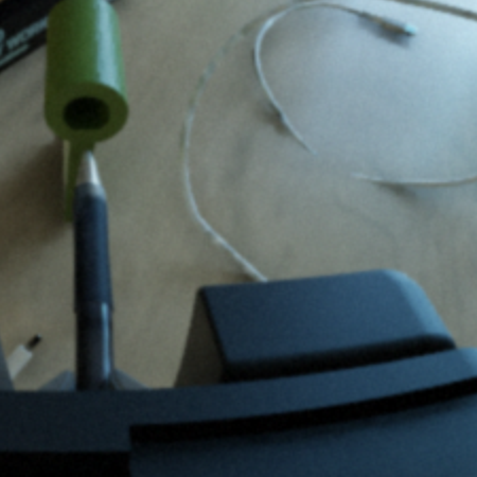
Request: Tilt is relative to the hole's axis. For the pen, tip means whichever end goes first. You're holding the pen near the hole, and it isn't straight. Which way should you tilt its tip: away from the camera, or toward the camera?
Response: away

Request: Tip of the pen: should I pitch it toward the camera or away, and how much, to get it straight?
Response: Away, 2°

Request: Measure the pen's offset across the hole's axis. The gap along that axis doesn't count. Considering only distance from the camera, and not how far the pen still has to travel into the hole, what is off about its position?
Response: It is too far from the camera
